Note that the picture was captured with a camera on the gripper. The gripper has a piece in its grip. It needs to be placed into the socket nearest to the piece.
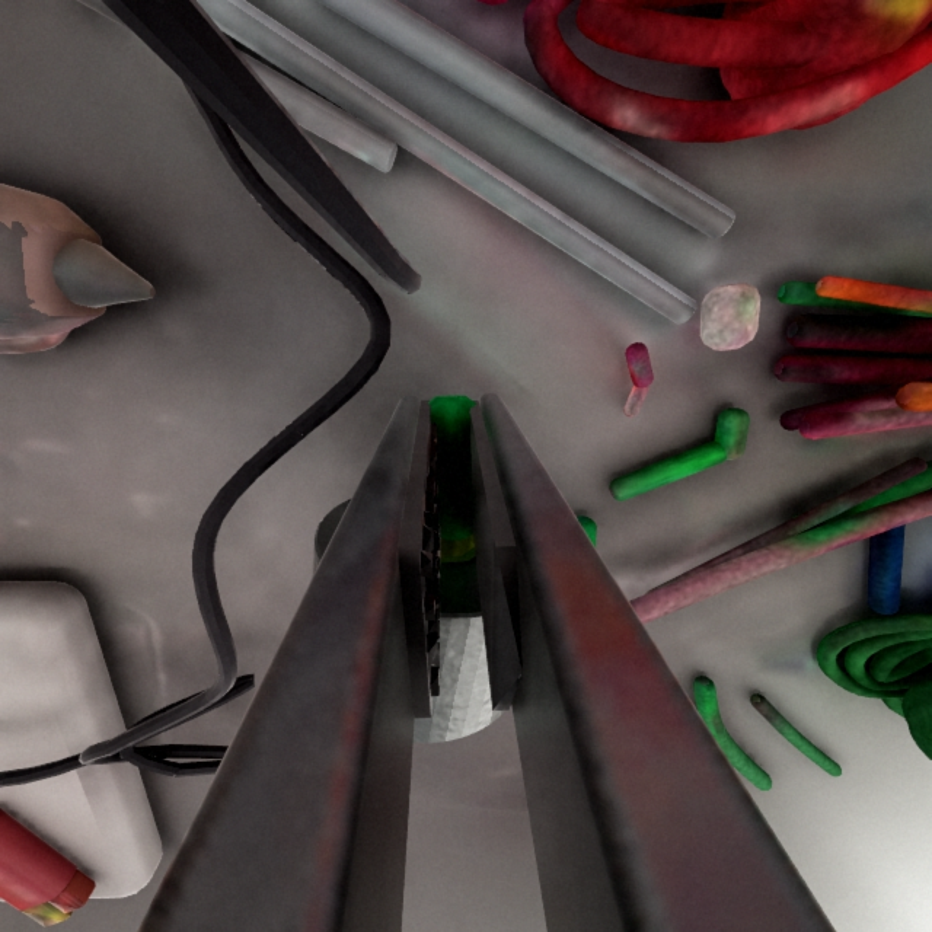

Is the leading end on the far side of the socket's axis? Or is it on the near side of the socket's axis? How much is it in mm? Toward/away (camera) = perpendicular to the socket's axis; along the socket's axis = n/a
Near side, 3.0 mm
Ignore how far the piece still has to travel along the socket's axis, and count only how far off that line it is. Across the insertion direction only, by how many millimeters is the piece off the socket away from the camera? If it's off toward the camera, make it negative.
-3.0 mm
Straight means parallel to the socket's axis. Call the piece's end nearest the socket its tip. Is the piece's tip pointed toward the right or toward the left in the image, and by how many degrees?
Toward the right, 11°
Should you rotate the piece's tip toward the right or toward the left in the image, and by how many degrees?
Toward the left, 11°
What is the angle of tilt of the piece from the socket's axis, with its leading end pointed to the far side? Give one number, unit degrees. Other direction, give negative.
-7
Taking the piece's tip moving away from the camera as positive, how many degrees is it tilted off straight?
-7°
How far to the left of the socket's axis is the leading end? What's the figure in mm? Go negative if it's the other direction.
-3.7
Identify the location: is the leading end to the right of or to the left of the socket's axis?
Right
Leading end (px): (455, 534)
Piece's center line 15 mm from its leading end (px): (452, 464)
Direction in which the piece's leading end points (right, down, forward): [0.03, 0.98, 0.21]
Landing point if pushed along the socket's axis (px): (453, 545)
